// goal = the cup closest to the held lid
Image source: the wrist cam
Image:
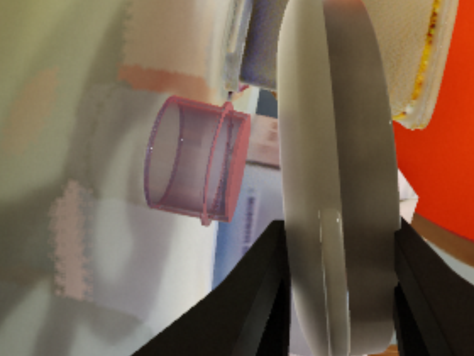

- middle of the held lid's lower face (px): [288, 179]
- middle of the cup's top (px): [239, 168]
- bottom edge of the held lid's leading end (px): [301, 327]
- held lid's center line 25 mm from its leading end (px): [358, 174]
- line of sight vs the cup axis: 84.6°
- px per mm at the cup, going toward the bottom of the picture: 2.8
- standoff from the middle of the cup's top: 18.0 mm
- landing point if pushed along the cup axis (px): [238, 169]
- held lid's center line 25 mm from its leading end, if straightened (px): [357, 191]
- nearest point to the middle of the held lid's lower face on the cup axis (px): [288, 178]
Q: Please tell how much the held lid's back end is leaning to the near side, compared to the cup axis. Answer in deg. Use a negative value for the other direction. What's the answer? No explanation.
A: +3.2
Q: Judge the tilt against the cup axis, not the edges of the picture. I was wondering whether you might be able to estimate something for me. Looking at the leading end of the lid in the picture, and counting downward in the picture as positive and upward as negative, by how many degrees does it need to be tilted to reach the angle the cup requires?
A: -14.3°
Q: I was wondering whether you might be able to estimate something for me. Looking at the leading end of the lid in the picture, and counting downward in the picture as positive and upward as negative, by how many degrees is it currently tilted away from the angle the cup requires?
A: +14.3°
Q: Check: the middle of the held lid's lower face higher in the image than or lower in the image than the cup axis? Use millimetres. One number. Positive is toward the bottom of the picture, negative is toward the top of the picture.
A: +0.5
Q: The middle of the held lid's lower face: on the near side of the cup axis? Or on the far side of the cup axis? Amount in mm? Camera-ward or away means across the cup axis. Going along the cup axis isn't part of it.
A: Unclear from this view: somewhere between 23.0 mm to the near side and 4.0 mm to the far side. I'd look again from closer, or from another side.
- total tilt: 14.6°
